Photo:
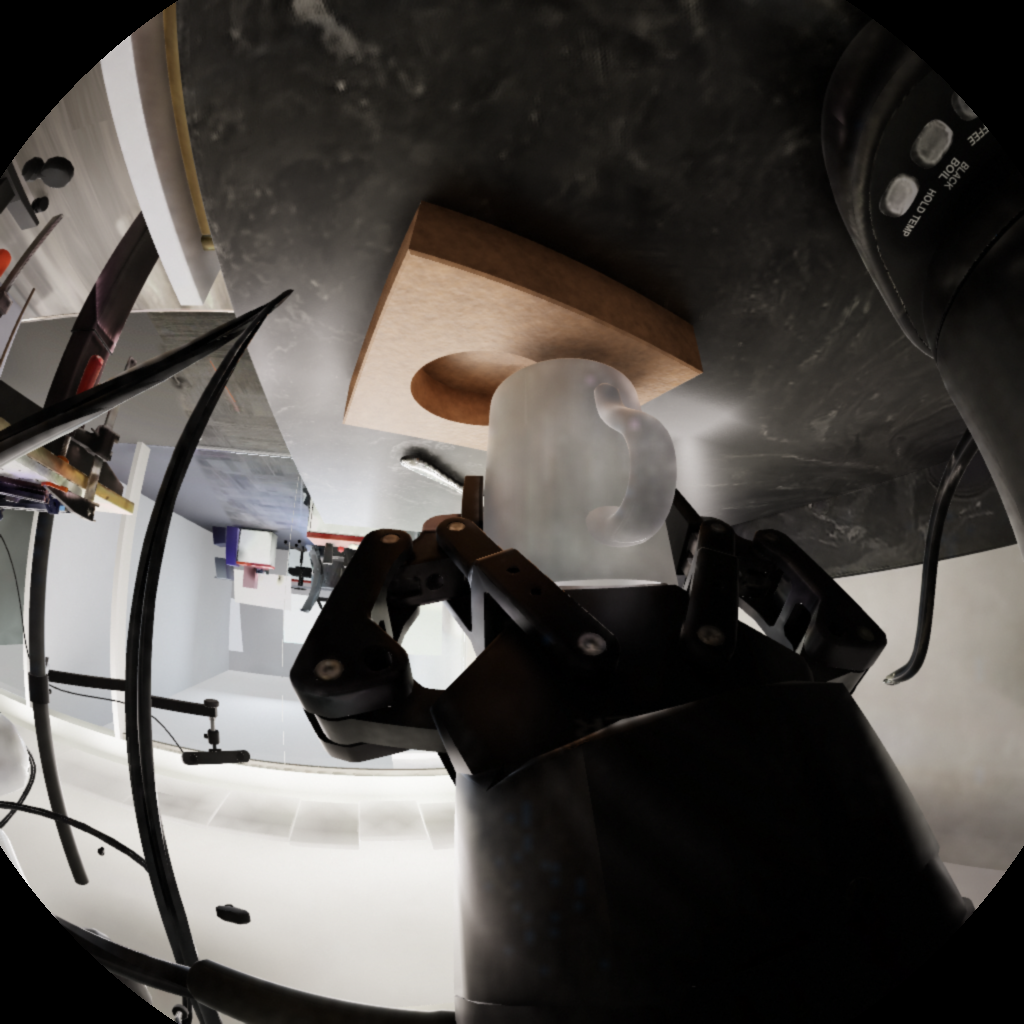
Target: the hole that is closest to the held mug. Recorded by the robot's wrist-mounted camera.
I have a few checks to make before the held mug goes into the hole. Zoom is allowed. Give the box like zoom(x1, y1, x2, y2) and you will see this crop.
zoom(310, 230, 800, 720)
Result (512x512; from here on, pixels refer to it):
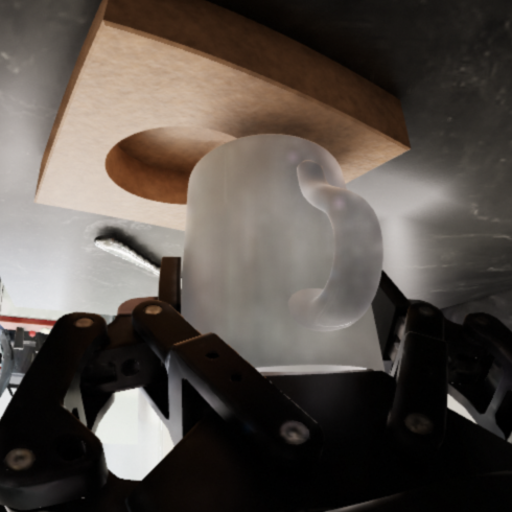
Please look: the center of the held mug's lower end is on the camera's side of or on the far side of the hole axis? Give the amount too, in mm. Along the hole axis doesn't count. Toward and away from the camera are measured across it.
camera's side, 9.8 mm
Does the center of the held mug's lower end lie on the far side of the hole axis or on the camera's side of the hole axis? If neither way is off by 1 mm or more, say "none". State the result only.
camera's side
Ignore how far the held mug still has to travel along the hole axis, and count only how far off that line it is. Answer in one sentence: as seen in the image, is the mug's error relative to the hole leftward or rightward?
Its error is rightward.
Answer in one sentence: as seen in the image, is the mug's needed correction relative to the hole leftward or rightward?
Its needed correction is leftward.
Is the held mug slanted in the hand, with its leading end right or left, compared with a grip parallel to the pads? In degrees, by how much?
0 deg
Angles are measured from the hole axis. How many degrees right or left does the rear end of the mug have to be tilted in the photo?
2° left.
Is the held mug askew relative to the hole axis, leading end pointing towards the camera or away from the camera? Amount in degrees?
away, 8 deg
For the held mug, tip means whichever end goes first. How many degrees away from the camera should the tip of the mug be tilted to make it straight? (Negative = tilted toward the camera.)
-8°
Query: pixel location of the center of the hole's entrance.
[183, 171]
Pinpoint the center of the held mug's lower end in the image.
[265, 182]
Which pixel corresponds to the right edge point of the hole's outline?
[263, 172]
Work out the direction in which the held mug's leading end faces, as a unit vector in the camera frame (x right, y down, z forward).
[-0.01, -0.93, 0.37]
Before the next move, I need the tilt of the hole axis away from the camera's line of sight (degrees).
61 deg
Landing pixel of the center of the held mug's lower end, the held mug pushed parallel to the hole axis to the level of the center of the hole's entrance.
[264, 161]
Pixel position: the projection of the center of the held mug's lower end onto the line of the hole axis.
[183, 192]
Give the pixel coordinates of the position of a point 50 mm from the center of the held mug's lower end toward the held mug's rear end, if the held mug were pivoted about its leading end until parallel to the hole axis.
[268, 299]
